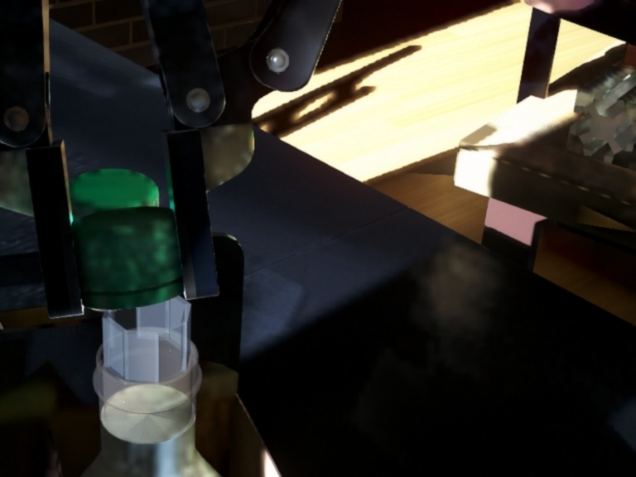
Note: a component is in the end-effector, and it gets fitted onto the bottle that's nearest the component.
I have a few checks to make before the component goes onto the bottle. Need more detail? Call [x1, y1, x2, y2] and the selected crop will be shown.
[20, 190, 240, 410]
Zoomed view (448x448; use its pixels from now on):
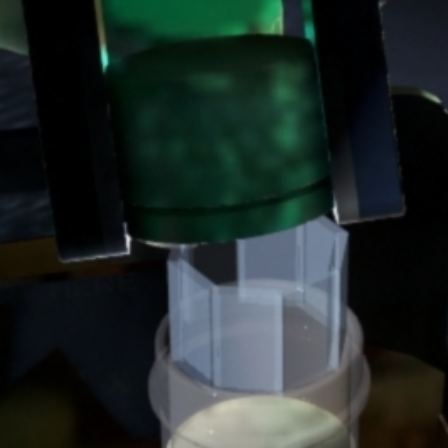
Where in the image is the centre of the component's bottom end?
[230, 209]
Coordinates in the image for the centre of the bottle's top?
[257, 246]
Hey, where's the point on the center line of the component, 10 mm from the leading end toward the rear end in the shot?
[219, 123]
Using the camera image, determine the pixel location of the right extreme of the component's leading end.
[342, 195]
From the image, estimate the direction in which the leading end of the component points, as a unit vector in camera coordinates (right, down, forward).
[0.08, 0.97, 0.24]
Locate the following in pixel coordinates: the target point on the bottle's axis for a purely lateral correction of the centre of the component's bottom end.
[257, 204]
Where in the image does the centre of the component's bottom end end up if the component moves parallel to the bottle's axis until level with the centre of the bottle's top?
[231, 251]
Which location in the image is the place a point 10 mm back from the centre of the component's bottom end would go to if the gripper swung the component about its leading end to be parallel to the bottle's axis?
[229, 133]
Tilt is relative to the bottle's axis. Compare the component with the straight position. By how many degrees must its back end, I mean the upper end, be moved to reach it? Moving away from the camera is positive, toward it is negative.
-17°
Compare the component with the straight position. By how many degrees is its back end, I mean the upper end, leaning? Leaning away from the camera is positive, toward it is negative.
+17°
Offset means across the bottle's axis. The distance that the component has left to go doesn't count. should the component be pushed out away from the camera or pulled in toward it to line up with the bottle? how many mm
pushed out away from the camera, 1 mm
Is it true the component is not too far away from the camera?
Yes
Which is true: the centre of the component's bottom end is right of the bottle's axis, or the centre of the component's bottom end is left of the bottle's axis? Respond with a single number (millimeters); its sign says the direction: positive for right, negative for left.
-3
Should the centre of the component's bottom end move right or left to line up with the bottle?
right
